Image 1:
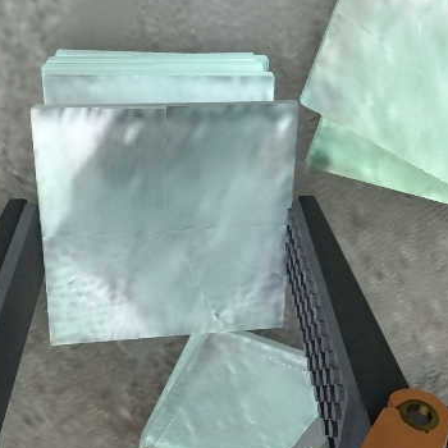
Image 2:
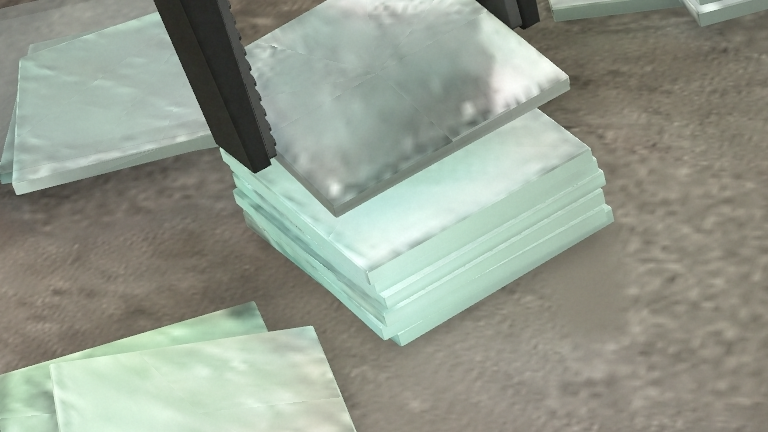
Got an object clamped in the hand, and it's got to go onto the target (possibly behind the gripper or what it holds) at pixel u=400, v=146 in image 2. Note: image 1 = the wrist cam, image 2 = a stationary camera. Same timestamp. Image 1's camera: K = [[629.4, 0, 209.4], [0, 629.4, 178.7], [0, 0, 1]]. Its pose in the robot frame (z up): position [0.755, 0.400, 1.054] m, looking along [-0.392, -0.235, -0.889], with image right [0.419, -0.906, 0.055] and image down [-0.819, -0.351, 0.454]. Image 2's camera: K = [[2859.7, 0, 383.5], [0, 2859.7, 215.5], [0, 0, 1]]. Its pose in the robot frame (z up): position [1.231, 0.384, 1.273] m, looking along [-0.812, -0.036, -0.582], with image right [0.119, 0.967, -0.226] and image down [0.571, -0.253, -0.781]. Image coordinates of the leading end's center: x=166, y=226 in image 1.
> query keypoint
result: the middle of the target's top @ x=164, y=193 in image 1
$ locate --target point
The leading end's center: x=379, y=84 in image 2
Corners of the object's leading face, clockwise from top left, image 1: x=30, y=99, x=297, y=100, x=280, y=332, x=53, y=334
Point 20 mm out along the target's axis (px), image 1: x=163, y=229
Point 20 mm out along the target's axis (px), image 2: x=380, y=77
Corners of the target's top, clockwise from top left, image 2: x=218, y=146, x=434, y=31, x=591, y=145, x=361, y=273
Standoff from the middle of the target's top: 18.5 mm
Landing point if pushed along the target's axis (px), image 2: x=397, y=147
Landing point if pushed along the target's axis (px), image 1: x=167, y=193
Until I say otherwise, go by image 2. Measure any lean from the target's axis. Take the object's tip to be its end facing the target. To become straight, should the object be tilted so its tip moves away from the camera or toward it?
It should be tilted so its tip moves toward the camera.
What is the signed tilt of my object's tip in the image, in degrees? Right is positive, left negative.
-2°
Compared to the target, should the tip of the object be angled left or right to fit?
Right.
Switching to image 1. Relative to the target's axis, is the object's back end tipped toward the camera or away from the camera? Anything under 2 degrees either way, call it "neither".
Toward
